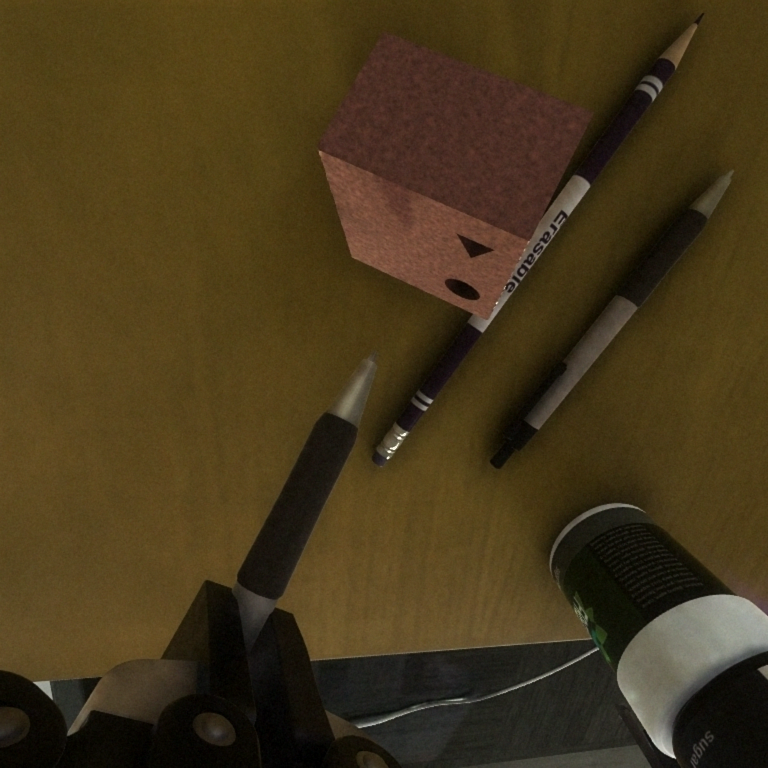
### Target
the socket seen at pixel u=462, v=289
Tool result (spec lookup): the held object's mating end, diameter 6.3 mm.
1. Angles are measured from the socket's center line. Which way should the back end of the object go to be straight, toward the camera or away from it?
Away from the camera, by 9°.
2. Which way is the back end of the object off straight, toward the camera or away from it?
Toward the camera, by 9°.
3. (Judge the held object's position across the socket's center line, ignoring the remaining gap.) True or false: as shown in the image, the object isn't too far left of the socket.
False
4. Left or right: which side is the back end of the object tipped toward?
Right
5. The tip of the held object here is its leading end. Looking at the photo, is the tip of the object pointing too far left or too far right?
It's pointing too far left.
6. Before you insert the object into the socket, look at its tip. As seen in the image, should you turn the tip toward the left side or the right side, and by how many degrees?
The right side, 2 degrees
